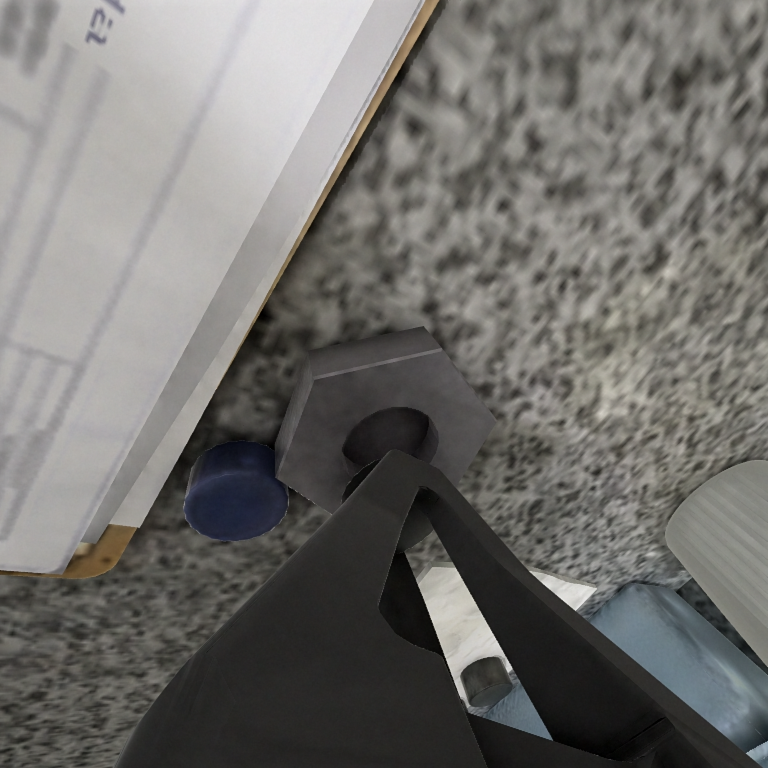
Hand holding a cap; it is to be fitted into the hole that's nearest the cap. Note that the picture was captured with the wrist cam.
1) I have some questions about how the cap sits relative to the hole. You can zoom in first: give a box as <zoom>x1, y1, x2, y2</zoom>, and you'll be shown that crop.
<zoom>310, 350, 530, 570</zoom>
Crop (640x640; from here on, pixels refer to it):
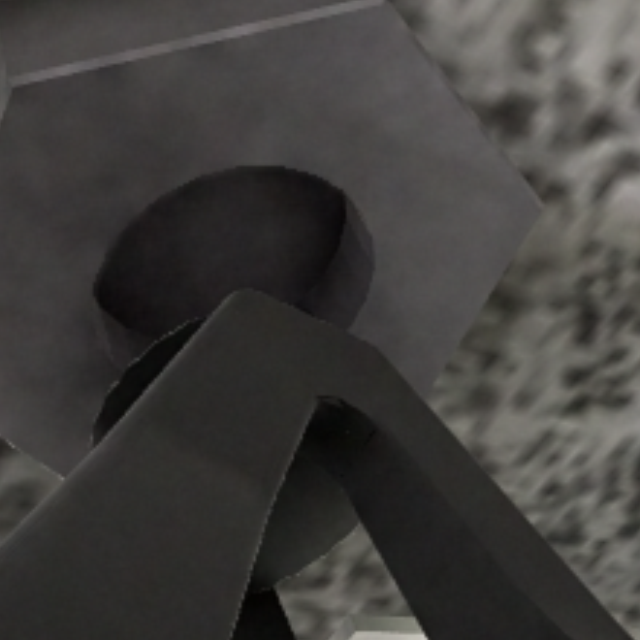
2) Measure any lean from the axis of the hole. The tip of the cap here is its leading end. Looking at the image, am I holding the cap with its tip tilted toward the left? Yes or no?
Yes
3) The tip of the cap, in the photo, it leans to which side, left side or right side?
left
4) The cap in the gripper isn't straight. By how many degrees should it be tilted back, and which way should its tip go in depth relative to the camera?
9.3°, tip away from the camera
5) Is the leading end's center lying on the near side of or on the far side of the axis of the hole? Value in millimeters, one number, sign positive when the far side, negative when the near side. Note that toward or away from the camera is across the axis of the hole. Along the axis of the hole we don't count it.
8
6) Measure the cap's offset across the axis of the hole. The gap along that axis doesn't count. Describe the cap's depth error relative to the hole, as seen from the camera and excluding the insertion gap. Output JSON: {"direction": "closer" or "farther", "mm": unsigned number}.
{"direction": "farther", "mm": 8}
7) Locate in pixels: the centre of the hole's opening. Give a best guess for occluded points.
(236, 289)
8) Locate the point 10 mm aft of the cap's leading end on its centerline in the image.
(262, 484)
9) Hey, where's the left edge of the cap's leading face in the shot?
(88, 465)
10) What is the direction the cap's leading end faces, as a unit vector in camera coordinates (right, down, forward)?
[-0.42, -0.57, 0.71]
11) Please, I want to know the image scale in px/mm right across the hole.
11.0
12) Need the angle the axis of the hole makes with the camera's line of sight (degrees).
43.2
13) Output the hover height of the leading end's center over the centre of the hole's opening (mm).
4
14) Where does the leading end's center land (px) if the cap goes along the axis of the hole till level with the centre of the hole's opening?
(203, 369)
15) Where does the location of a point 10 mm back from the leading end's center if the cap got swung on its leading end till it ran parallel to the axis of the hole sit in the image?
(240, 482)
